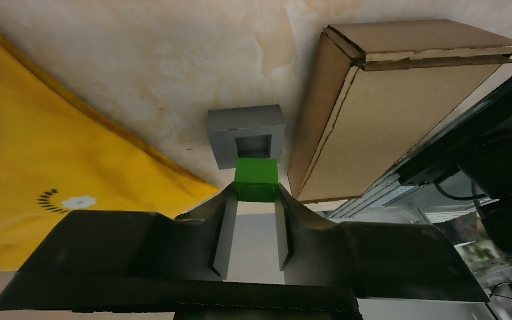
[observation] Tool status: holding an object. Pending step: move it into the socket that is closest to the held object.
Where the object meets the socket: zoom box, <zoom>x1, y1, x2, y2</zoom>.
<zoom>220, 110, 320, 210</zoom>
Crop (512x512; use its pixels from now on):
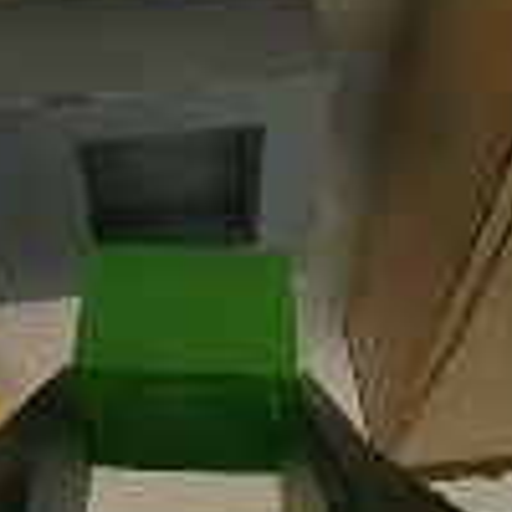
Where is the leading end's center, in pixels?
[188, 306]
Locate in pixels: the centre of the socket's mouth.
[171, 198]
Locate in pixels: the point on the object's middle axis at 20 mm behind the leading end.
[184, 413]
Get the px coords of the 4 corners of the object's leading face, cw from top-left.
[87, 242], [293, 250], [274, 360], [99, 353]
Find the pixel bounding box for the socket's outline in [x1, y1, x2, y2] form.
[69, 123, 265, 263]
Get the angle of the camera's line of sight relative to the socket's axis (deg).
48 degrees
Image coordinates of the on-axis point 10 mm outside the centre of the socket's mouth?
[177, 239]
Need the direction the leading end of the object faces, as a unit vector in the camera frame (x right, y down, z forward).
[0.04, -0.78, 0.62]
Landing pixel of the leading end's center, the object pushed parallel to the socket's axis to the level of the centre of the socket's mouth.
[171, 189]
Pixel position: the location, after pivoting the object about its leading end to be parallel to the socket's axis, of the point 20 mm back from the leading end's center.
[203, 413]
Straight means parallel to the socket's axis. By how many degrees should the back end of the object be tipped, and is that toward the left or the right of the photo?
8°, toward the right.
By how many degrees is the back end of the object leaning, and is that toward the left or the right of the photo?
8°, toward the left.
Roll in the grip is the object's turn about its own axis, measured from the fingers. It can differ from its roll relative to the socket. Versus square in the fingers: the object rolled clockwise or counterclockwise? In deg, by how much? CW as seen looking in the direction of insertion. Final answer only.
clockwise, 2 degrees
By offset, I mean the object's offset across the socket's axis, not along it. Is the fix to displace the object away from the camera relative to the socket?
Yes
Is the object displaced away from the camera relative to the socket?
No
